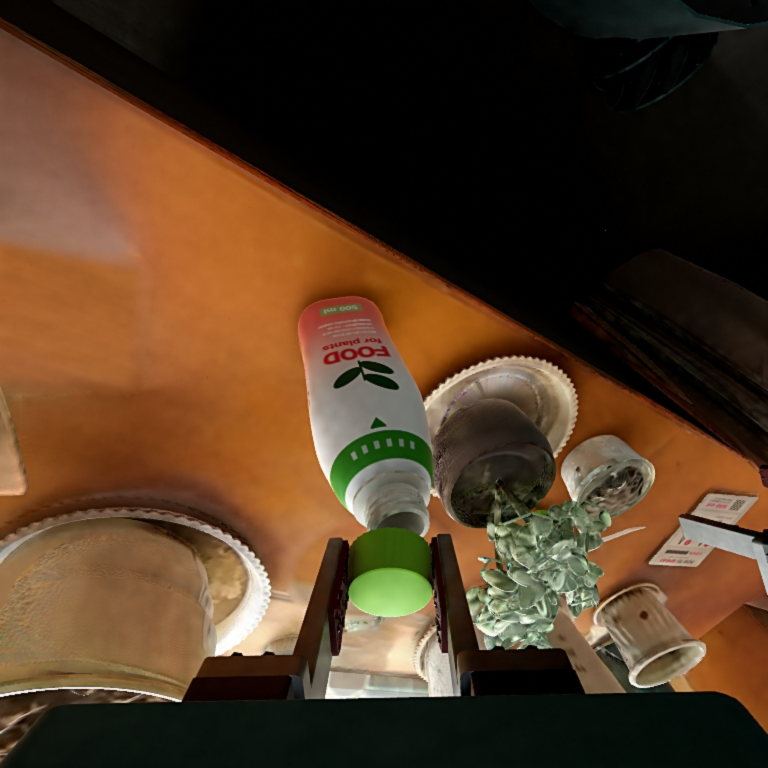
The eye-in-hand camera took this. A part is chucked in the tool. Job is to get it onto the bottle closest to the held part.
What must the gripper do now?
Swing the part's rear end 12° right, pivoting on its leading end. Shift the part 6.6 mm right and 2.9 mm farther from the camera. Then guide it straight on.
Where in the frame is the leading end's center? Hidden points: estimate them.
(389, 554)
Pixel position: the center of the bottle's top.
(400, 529)
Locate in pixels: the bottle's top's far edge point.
(405, 548)
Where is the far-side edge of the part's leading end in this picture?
(397, 579)
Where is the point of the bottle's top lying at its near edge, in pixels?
(395, 509)
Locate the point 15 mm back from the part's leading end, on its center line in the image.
(390, 590)
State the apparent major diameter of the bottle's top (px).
61 px
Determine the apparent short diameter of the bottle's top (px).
39 px
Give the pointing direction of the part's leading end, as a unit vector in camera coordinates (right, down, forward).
[0.00, -0.55, 0.83]
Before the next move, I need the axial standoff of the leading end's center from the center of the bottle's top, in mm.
11.9 mm
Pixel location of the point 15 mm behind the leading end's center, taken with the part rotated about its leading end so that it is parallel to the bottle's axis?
(399, 589)
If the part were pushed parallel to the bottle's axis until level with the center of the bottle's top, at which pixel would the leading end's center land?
(383, 529)
